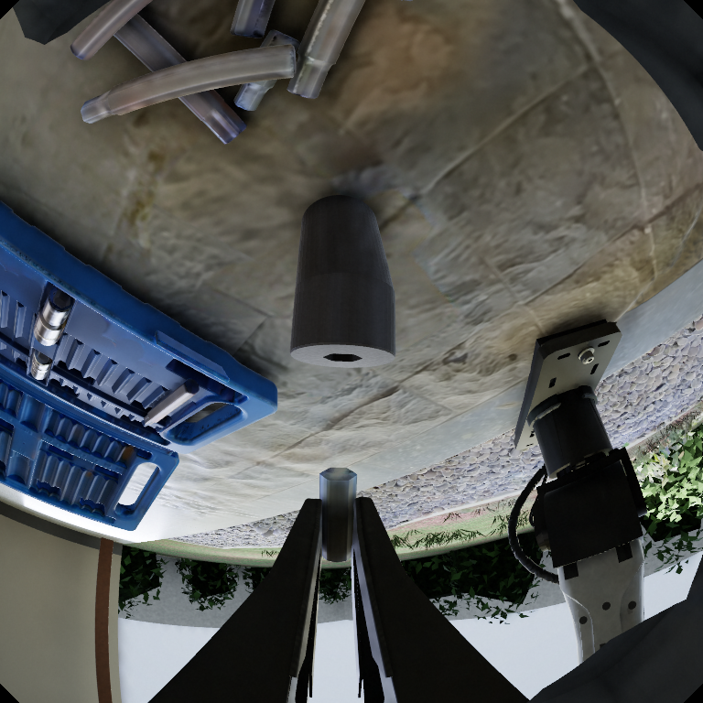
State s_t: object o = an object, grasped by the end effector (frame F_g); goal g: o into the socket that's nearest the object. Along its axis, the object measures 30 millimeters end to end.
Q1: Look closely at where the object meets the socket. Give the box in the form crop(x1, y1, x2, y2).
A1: crop(160, 300, 520, 660)
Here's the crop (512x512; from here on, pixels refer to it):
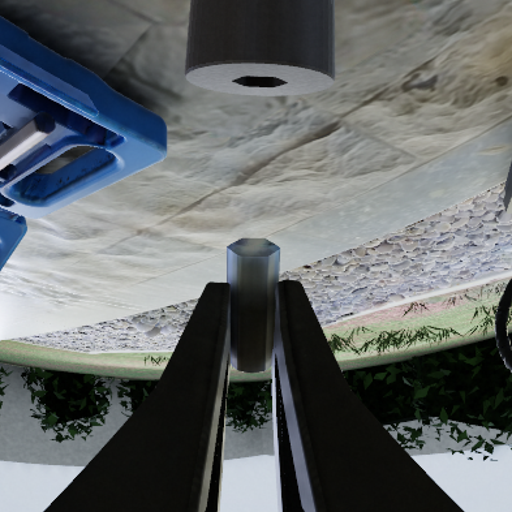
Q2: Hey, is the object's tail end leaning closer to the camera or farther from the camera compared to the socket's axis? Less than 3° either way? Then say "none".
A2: farther
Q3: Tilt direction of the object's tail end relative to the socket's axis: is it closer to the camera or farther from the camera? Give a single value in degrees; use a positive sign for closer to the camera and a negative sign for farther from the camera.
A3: -14
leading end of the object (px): [253, 244]
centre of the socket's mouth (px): [259, 82]
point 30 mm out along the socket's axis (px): [255, 221]
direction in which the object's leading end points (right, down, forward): [0.03, -1.00, 0.00]
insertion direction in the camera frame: [0.03, -0.97, 0.23]
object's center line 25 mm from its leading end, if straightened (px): [250, 357]
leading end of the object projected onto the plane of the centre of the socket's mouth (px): [259, 80]
